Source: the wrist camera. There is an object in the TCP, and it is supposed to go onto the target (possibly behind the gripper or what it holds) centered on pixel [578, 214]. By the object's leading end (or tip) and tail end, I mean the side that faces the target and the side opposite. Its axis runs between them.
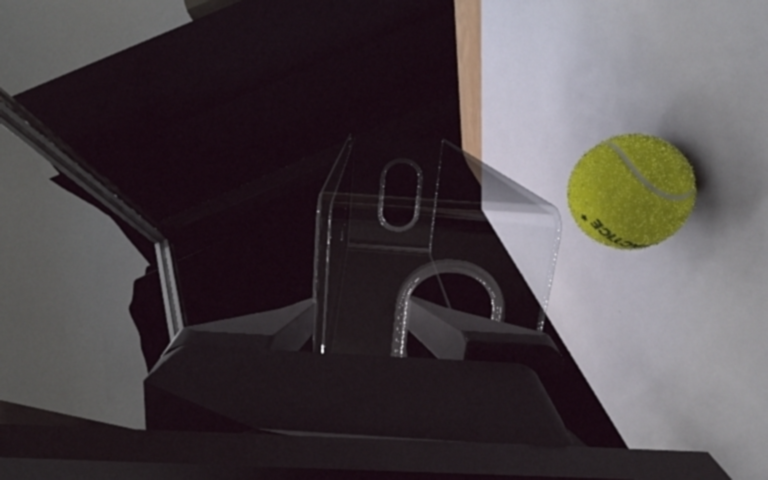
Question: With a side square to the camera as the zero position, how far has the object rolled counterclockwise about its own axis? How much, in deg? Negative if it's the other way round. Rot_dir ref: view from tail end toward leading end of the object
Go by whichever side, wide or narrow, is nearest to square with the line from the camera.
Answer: -16

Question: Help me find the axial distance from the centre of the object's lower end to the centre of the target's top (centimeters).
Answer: 6.7 cm

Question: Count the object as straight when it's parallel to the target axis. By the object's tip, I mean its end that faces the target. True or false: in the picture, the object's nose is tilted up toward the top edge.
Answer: False

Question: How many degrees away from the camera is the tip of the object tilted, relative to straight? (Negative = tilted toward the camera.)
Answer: 4°

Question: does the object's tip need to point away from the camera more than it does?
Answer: no

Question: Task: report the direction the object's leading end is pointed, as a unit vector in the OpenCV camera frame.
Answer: [1.00, 0.07, 0.05]

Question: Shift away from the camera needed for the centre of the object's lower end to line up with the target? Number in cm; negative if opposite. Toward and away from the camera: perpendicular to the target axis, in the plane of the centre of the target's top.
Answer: 0.2

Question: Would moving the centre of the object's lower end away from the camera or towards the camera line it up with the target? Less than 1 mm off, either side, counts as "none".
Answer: Away

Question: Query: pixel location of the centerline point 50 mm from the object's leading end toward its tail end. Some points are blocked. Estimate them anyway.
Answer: (377, 236)

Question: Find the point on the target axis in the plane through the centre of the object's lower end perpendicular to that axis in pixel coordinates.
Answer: (472, 261)

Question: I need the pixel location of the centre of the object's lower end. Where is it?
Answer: (465, 243)

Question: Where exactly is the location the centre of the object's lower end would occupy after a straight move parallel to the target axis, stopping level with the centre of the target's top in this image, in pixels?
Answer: (570, 196)
